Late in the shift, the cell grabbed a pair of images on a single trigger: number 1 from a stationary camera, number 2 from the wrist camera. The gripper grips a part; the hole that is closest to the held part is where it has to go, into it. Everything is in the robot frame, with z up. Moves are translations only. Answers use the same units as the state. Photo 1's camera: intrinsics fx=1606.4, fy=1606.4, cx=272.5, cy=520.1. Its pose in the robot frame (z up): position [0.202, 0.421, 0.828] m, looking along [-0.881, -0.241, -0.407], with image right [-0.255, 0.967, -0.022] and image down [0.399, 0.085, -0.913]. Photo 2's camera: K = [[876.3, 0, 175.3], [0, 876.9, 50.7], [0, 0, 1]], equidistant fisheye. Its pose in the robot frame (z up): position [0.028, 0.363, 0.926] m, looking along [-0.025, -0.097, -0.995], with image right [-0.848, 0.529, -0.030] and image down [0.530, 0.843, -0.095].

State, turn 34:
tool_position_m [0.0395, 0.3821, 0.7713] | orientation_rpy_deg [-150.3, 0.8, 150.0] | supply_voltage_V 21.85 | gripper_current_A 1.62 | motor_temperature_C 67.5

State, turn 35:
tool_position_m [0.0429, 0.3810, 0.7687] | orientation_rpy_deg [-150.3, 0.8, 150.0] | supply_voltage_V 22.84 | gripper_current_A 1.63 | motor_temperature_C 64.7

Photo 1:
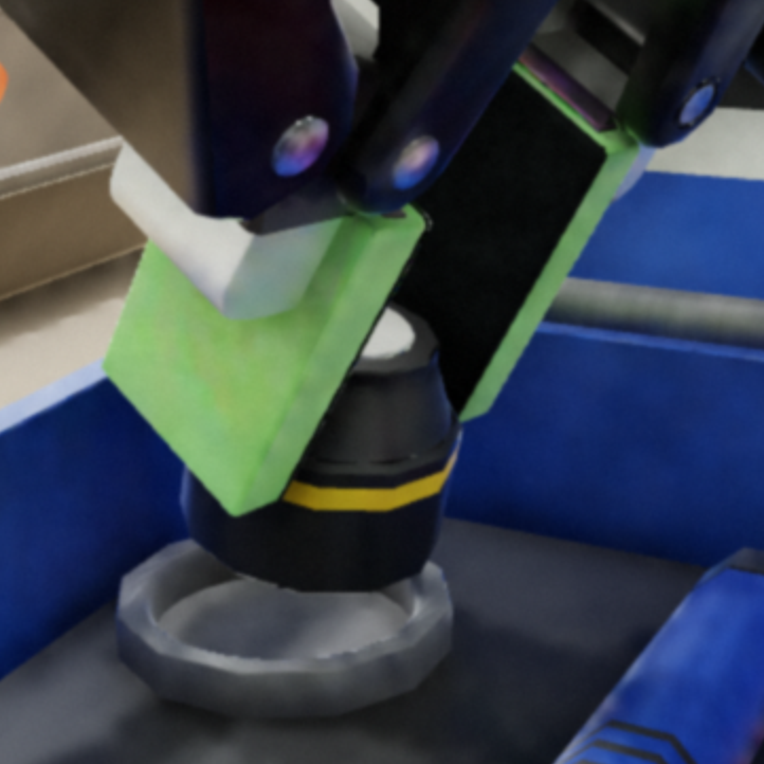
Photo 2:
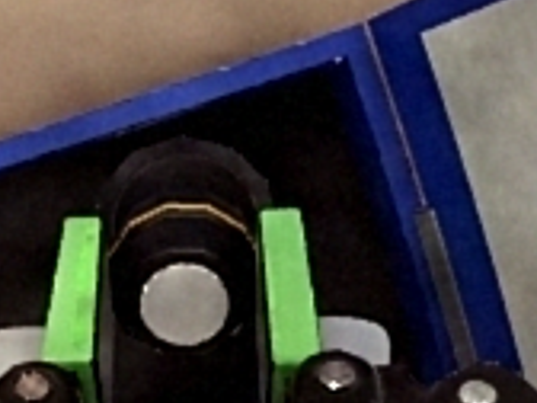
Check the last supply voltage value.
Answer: 22.84 V

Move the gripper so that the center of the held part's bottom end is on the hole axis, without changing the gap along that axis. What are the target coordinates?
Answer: [0.0407, 0.3774, 0.7687]

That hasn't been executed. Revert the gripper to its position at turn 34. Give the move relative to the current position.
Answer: [-0.0034, 0.0011, 0.0026]
